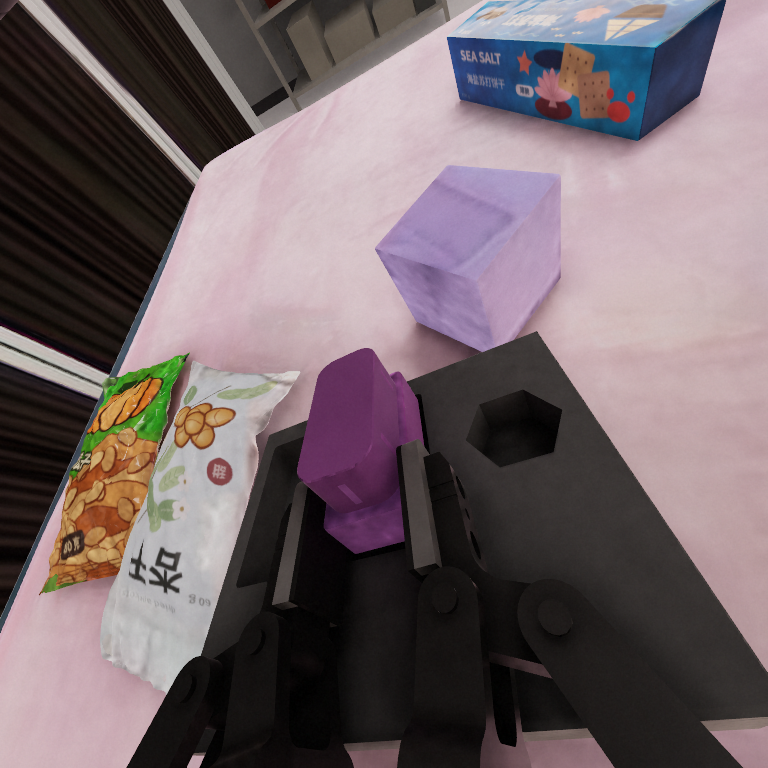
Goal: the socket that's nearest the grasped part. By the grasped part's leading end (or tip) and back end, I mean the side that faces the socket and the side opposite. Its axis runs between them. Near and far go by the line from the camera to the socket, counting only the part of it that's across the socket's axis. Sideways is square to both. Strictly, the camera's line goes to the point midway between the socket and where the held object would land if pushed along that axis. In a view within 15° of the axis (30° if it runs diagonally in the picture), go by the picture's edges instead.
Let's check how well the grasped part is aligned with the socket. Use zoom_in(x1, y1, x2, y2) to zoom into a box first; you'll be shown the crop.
zoom_in(240, 340, 540, 640)
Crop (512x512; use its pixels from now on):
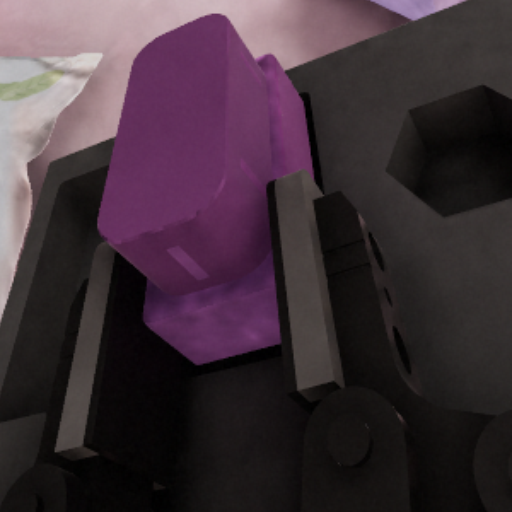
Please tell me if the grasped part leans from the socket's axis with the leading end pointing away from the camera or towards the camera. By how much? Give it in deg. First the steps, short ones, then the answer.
Leading end at (256, 212)
30 mm back along its center line: (188, 129)
If it were straight, that would be at (189, 132)
The difference has a component of 2.8 px away from the camera
At about 3.03 px/mm, that's 2.8 / 3.03 = 0.9 mm
Its back end leans asin(0.9 / 30) = 2° that way, so its leading end points towards the camera
Answer: towards, 2°
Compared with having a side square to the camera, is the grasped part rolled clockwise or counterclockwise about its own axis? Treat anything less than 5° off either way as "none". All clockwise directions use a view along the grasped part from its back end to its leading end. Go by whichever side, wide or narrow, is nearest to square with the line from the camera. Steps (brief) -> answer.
Across its leading end, its midline runs from (199, 231) to (316, 192)
Square to the camera, that would run from (205, 256) to (305, 169)
So it's rolled about 29° clockwise
Answer: clockwise
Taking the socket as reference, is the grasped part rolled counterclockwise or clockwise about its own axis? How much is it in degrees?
counterclockwise, 1°
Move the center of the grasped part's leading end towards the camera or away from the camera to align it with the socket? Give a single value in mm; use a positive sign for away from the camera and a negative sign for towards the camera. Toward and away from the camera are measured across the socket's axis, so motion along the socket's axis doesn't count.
1.6
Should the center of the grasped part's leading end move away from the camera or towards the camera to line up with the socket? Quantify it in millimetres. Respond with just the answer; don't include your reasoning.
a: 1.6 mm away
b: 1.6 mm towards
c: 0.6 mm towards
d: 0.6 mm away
a
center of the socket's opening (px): (255, 212)
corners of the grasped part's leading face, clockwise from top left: (204, 136), (303, 98), (335, 329), (192, 367)
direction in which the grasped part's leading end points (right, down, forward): [0.46, 0.68, 0.56]
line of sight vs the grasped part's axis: 44°
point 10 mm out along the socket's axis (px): (235, 188)
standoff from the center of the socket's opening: 1.5 mm
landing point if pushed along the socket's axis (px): (259, 215)
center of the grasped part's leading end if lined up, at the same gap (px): (252, 209)
